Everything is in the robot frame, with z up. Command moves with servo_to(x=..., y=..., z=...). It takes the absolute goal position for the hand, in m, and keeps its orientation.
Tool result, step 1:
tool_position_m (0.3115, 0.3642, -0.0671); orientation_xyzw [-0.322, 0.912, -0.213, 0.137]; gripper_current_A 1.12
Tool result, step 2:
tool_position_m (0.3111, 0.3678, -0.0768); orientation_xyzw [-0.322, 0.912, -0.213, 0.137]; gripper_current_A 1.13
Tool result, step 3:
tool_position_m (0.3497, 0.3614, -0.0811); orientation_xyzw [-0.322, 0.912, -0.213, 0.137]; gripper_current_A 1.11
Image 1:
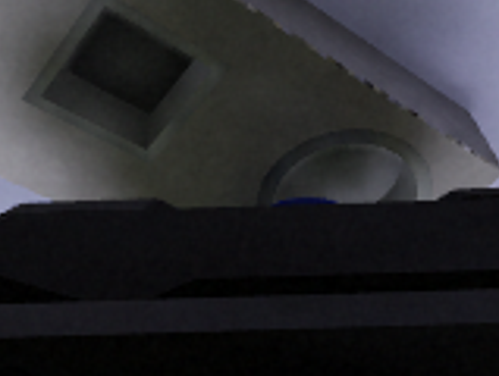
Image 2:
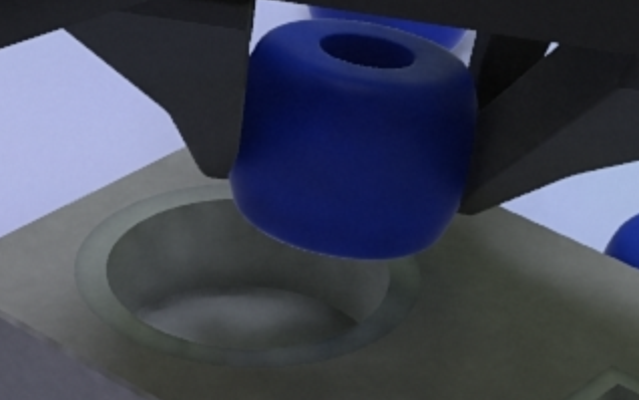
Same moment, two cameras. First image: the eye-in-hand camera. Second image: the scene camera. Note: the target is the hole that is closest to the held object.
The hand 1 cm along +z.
servo_to(x=0.3497, y=0.3614, z=-0.0711)
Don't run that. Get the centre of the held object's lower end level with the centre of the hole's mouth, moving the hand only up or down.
servo_to(x=0.3497, y=0.3614, z=-0.0882)
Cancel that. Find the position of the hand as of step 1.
(0.3115, 0.3642, -0.0671)
